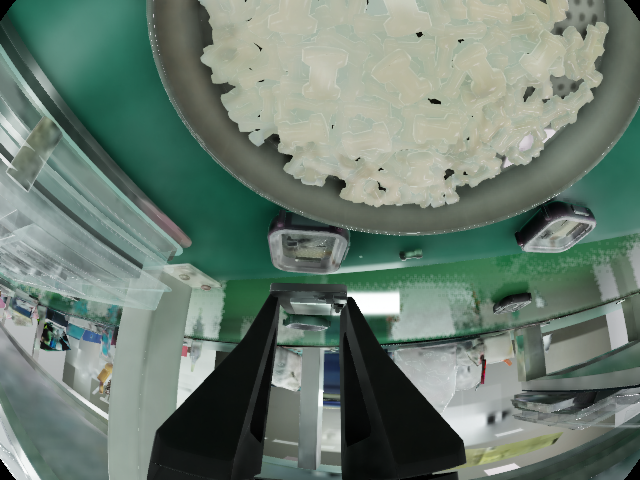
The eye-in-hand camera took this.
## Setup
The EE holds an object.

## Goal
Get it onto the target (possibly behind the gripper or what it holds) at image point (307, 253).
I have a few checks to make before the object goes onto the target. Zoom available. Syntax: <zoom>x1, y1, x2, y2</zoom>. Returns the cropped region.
<zoom>250, 190, 410, 350</zoom>
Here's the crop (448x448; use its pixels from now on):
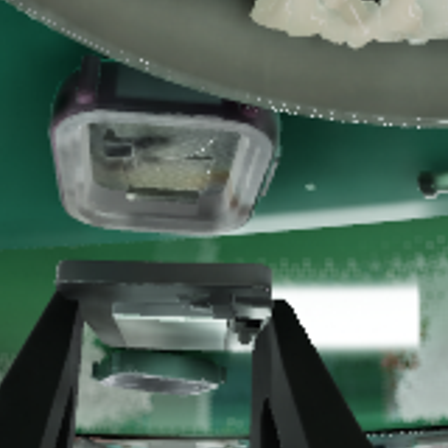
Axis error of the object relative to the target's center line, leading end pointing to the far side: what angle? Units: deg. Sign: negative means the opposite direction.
-1
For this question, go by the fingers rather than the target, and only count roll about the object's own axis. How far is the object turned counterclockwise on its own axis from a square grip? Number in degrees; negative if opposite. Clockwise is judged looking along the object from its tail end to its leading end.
10
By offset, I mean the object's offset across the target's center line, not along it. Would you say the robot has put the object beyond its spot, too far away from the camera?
No
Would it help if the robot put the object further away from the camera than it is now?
Yes
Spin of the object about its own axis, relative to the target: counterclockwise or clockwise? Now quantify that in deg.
10 deg counterclockwise
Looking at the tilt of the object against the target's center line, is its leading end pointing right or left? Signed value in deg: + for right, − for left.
1
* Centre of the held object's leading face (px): [176, 302]
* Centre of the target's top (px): [160, 176]
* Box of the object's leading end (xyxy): [52, 257, 273, 333]
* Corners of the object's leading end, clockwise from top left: [52, 257], [273, 262], [269, 333], [107, 329]
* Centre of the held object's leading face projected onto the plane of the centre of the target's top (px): [182, 171]
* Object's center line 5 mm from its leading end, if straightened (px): [174, 333]
